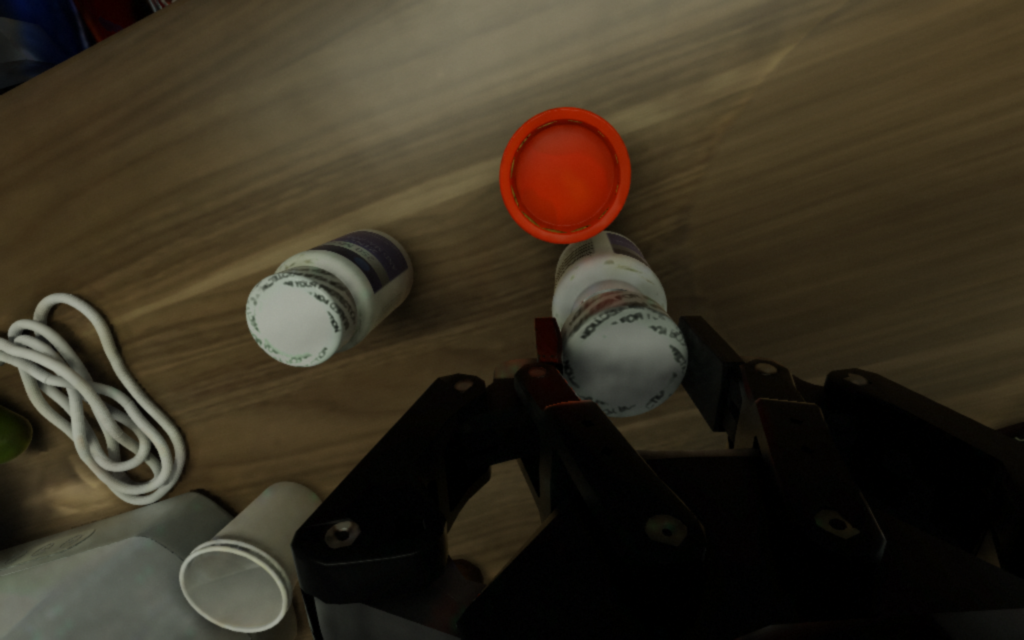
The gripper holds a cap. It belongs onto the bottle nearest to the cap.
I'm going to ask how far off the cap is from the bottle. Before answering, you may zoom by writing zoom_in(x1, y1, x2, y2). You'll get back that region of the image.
zoom_in(520, 210, 720, 410)
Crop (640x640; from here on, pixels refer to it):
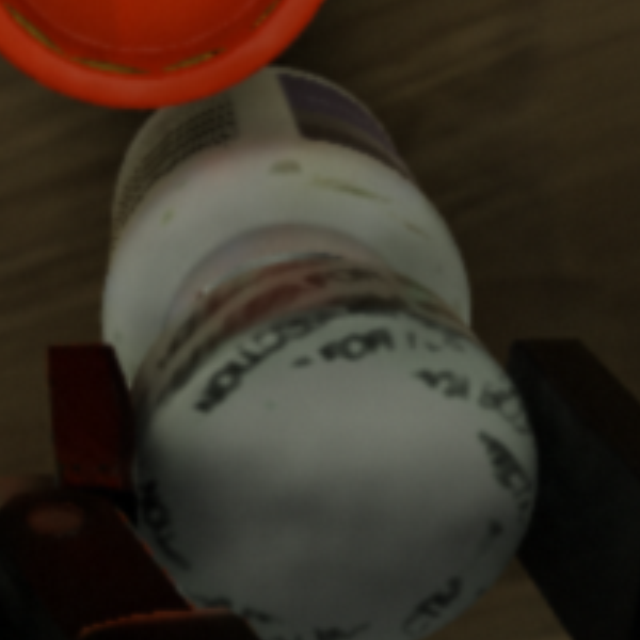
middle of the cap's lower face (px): [305, 422]
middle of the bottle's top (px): [297, 384]
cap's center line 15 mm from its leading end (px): [333, 491]
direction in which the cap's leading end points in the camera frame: [0.00, -0.41, 0.91]
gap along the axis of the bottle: 12.3 mm
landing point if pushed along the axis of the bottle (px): [295, 381]
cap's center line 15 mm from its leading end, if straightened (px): [318, 479]
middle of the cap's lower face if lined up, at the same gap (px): [306, 424]
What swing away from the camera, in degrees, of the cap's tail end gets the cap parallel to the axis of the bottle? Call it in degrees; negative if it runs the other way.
-6
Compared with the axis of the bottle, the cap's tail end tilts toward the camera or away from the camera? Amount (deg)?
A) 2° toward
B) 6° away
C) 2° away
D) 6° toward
B
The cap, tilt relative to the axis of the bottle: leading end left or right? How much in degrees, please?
left, 5°
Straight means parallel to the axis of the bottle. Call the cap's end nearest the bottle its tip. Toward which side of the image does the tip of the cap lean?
Left
